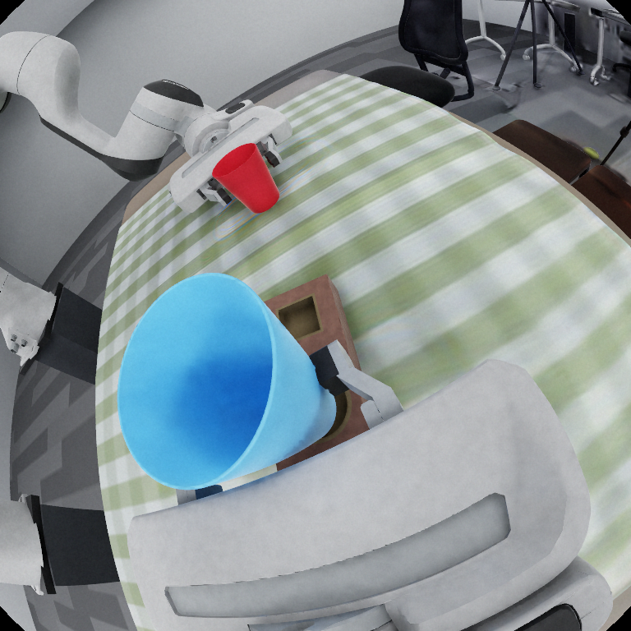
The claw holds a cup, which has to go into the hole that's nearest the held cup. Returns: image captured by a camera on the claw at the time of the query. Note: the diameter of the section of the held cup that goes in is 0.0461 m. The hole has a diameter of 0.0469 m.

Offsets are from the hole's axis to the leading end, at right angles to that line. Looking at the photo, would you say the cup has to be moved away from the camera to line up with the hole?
Yes

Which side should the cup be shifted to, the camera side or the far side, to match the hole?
The far side, 3 mm.

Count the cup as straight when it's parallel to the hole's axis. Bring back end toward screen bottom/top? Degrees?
Toward screen top, 3°

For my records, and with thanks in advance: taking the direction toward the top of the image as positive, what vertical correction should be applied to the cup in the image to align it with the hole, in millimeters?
+5 mm

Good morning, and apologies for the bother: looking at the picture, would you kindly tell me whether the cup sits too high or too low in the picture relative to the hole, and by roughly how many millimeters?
Too low, by 5 mm

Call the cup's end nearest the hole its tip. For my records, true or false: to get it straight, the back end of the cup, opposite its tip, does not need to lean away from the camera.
False

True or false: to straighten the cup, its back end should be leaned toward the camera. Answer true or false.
false

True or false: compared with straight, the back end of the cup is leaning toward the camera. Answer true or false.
true
